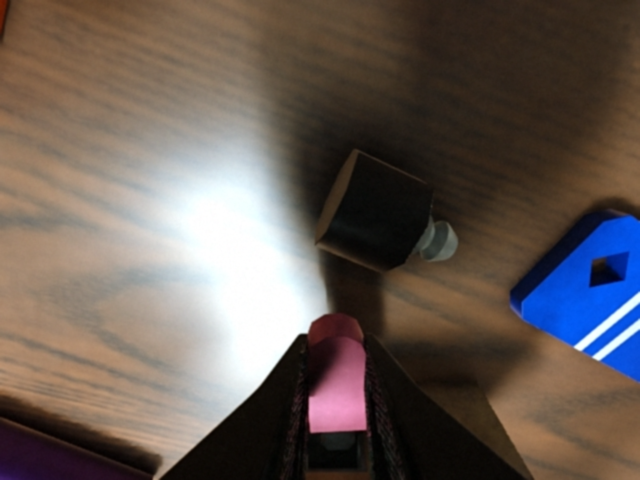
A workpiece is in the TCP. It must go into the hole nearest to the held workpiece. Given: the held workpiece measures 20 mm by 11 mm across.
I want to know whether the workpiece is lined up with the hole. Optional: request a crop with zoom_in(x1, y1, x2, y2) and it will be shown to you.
zoom_in(200, 250, 420, 470)
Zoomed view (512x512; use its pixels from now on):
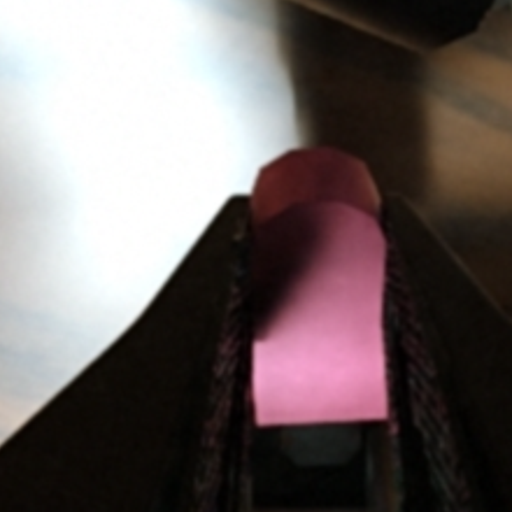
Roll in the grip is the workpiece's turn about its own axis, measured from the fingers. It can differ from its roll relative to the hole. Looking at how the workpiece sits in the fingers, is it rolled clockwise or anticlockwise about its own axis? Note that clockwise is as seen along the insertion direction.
Anticlockwise
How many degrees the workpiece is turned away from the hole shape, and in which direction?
2.1° counterclockwise
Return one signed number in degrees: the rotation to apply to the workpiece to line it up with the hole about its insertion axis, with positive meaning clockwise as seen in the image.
2.1
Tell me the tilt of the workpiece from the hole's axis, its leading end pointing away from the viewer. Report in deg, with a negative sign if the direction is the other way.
0.5
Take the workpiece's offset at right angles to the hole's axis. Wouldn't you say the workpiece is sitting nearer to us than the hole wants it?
No
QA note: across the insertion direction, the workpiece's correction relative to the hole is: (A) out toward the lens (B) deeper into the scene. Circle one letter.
A
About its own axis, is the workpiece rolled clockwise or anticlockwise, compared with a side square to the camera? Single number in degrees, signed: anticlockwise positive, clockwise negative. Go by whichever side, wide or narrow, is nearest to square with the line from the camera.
3.2
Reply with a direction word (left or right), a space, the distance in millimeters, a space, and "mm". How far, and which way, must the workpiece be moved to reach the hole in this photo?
left 2.3 mm
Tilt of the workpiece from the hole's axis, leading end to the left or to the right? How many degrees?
Right, 0.6 deg
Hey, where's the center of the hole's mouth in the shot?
(308, 466)
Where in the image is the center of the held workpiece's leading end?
(321, 450)
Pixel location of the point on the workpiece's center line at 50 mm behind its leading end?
(315, 224)
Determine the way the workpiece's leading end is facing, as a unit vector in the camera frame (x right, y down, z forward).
[0.04, 0.92, 0.40]
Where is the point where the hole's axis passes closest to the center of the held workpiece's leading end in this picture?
(308, 462)
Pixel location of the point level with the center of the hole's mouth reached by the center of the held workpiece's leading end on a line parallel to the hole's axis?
(321, 454)
